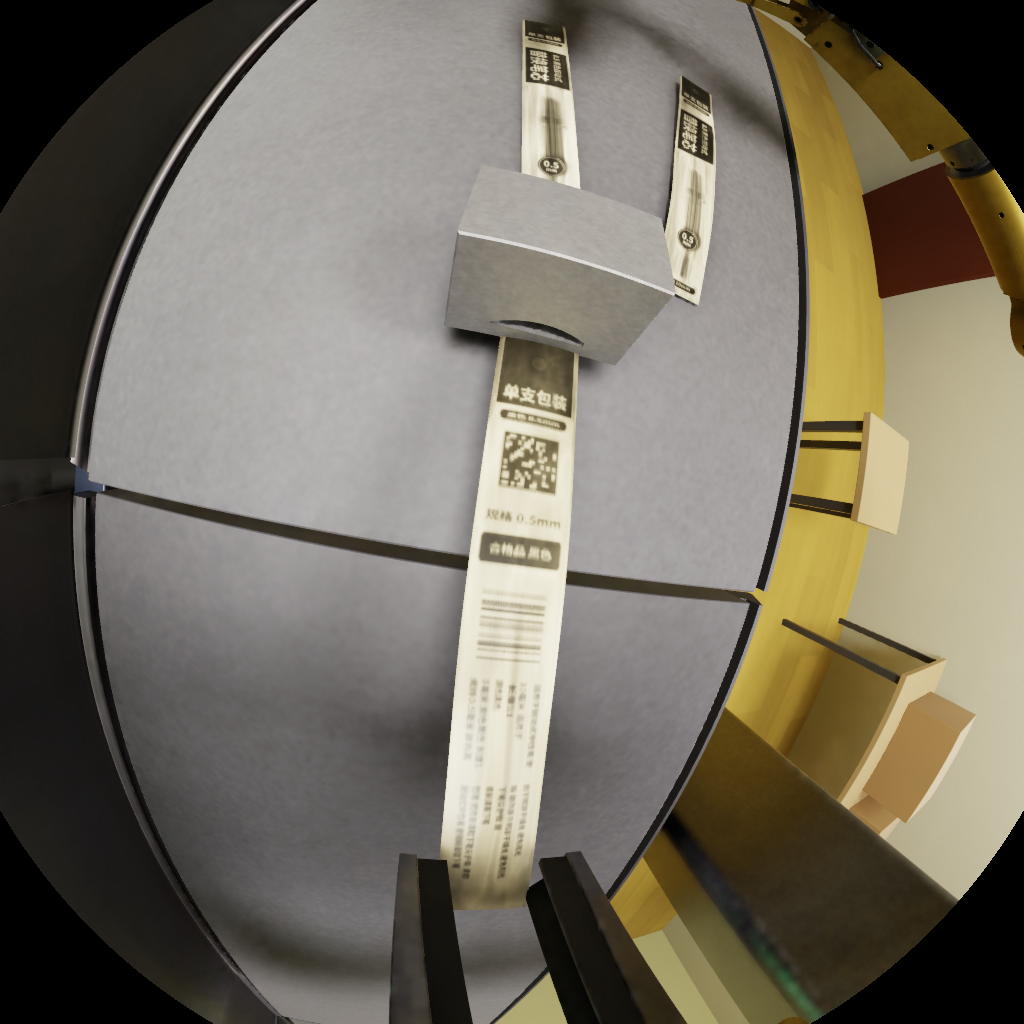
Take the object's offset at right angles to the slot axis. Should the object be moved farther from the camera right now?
No
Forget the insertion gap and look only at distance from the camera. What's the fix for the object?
Move it toward the camera.
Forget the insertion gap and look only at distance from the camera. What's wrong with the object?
Too far from the camera.
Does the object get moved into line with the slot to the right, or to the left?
left
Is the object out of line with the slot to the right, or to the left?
right
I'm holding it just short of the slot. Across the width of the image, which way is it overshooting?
To the right.
